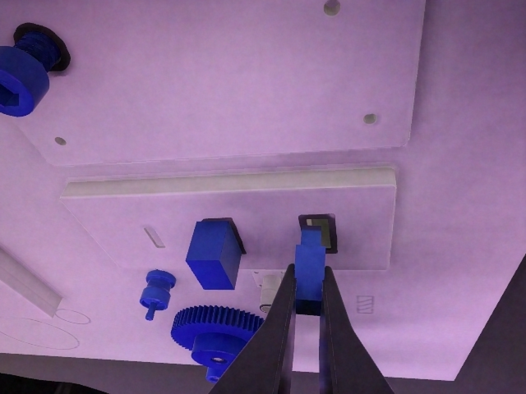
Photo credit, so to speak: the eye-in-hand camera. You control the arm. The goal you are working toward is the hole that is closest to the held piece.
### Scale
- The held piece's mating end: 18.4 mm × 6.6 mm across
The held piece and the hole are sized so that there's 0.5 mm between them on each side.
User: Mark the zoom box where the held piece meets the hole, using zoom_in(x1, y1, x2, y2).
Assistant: zoom_in(230, 190, 380, 340)
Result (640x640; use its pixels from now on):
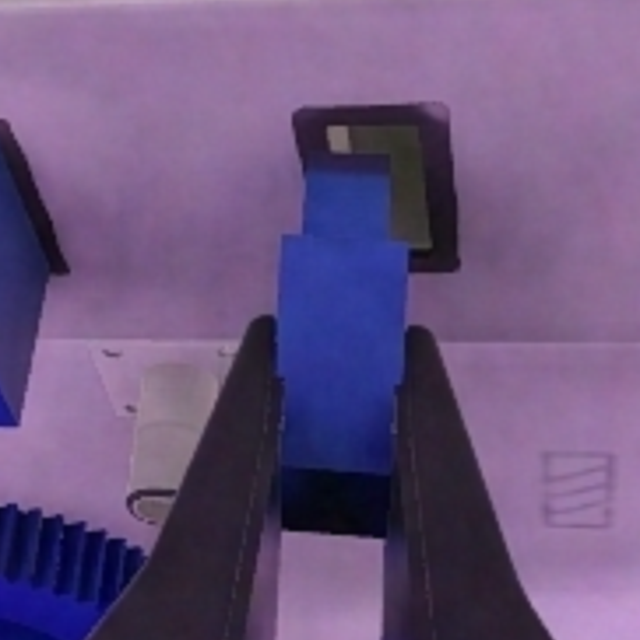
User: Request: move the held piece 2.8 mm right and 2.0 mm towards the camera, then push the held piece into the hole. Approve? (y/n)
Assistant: No. Swing the held piece's tail end 4° away from the camera, pivoting on its leading end. Roll it 7° counterclockwise, as seen from its tail end. Then make that move, and slide it straight in.
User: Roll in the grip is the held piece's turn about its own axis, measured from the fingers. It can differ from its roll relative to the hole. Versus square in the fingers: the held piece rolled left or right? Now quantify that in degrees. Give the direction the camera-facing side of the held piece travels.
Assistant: 0°
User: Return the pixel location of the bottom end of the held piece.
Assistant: [345, 222]
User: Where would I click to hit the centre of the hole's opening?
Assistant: [381, 195]
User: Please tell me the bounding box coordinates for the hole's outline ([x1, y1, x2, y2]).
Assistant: [324, 124, 433, 258]
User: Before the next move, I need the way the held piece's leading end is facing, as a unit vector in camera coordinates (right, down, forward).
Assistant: [0.12, -0.72, 0.68]
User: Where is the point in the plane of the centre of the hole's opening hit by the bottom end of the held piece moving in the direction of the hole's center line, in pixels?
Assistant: [346, 206]
